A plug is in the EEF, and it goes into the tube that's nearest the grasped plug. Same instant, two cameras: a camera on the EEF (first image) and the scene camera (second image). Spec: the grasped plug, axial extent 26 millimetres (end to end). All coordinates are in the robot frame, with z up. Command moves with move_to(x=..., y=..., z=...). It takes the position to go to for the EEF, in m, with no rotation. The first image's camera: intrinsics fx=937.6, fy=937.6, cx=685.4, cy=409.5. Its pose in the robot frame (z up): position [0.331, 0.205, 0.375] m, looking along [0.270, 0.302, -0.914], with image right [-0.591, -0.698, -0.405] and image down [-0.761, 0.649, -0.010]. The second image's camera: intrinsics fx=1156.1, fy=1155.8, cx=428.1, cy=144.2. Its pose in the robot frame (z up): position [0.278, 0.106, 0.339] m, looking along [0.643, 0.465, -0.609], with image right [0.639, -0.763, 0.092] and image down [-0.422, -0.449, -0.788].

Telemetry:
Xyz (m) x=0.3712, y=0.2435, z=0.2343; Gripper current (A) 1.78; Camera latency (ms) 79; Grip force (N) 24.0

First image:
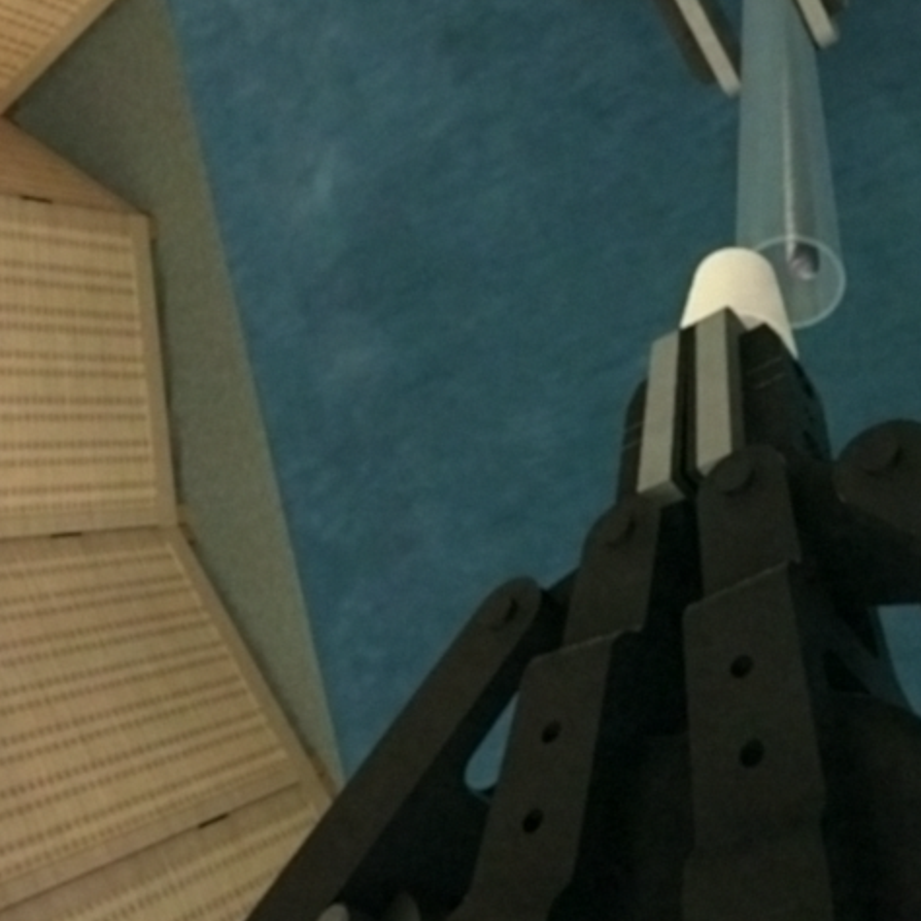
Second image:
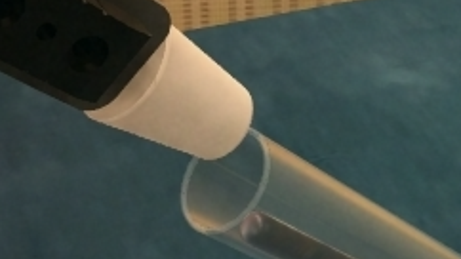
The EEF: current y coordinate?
0.2435
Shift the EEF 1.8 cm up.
move_to(x=0.3712, y=0.2435, z=0.2523)
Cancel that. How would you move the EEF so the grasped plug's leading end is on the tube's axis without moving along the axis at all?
move_to(x=0.3640, y=0.2373, z=0.2296)
